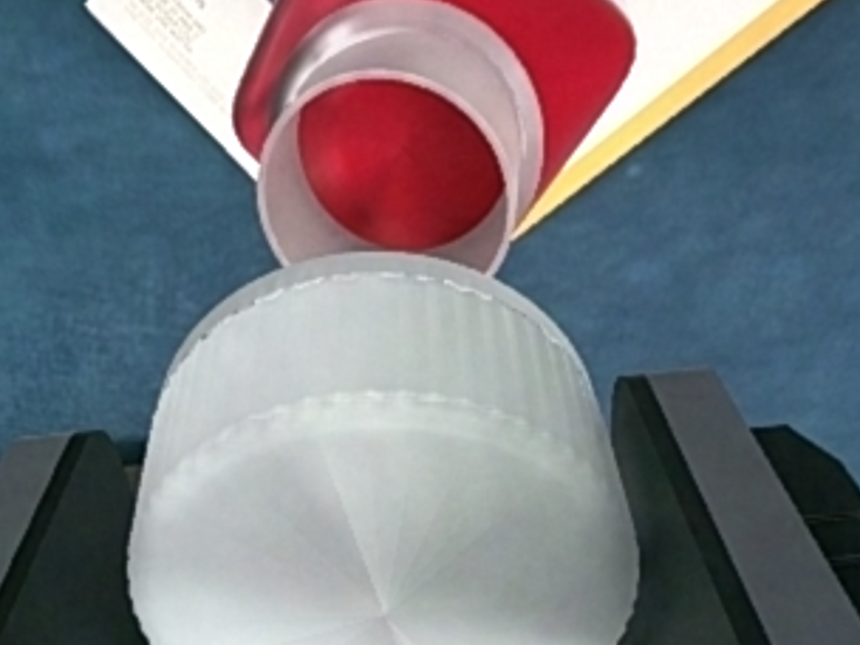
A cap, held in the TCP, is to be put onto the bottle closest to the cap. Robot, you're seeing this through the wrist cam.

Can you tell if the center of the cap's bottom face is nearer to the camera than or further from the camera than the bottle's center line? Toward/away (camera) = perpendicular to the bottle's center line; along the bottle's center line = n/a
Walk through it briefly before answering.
Leading end at (377, 452), bottle at (384, 208)
Gap along the axis ≈ 47.0 mm
Pushed straight on, it lands at (431, 237)
Its miss has a component of 13.6 px further from the camera
Scale that way ≈ 7.15 px/mm
Offset = 13.6 / 7.15 = 1.9 mm
Answer: Further

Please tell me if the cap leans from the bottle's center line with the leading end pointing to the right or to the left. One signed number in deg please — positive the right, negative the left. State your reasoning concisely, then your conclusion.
Leading end at (377, 452)
10 mm back along its center line: (379, 525)
If it were straight, that would be at (360, 523)
The difference has a component of 19.3 px to the right
At about 11.72 px/mm, that's 19.3 / 11.72 = 1.6 mm
Its rear end leans asin(1.6 / 10) = 9° that way, so its leading end points to the left
Answer: -9
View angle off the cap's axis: 38°
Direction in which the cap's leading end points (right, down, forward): [0.00, -0.64, 0.77]
